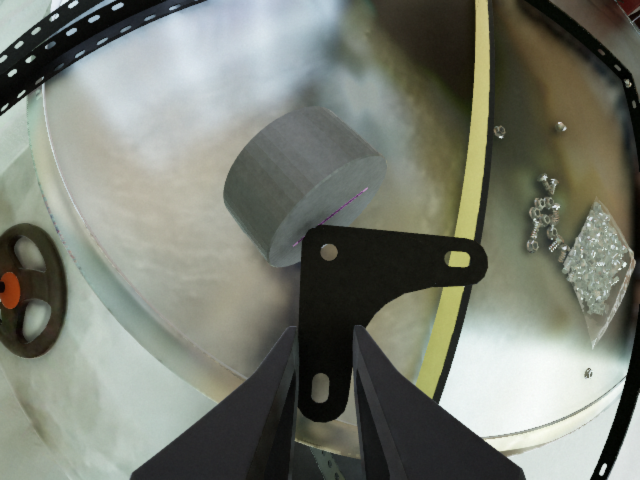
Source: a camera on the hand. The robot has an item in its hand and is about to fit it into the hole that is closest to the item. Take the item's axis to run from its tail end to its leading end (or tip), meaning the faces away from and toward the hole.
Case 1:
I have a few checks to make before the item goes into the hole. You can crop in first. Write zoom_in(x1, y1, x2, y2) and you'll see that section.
zoom_in(130, 100, 470, 440)
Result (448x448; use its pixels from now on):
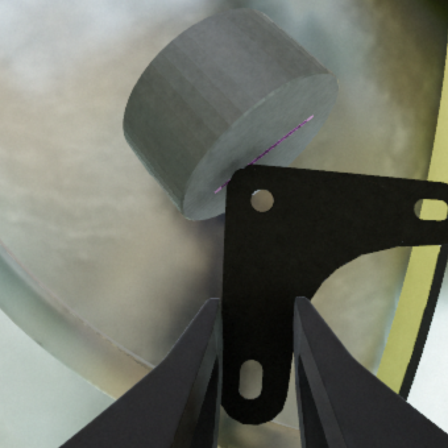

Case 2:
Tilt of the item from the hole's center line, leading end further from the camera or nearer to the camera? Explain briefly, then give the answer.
If it were straight, the item would be seen about 71° from end-on
It's seen about 78° from end-on
Its tail end leans 78 - 71 = 7° further from the camera, so its leading end points nearer to the camera
So: Nearer

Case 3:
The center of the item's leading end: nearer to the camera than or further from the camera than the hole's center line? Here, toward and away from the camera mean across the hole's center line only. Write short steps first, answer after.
Leading end at (235, 170), hole at (265, 152)
Gap along the axis ≈ 3.0 mm
Pushed straight in, it lands at (229, 163)
Its miss has a component of 16.3 px nearer to the camera
Scale that way ≈ 1.07 px/mm
Offset = 16.3 / 1.07 = 15.2 mm
So: Nearer

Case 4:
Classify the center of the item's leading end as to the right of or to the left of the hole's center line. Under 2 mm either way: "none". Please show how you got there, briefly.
Leading end at (235, 170), hole at (265, 152)
Gap along the axis ≈ 3.0 mm
Pushed straight in, it lands at (229, 163)
Its miss has a component of 34.7 px to the left
Scale that way ≈ 3.29 px/mm
Offset = 34.7 / 3.29 = 10.5 mm
So: Left

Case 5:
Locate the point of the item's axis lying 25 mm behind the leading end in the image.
(294, 236)

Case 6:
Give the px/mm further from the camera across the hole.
1.0

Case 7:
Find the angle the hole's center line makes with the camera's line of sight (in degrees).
72

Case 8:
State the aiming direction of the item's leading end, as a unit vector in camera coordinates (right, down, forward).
[-0.66, -0.73, 0.17]

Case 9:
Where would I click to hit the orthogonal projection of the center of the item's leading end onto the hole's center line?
(271, 158)
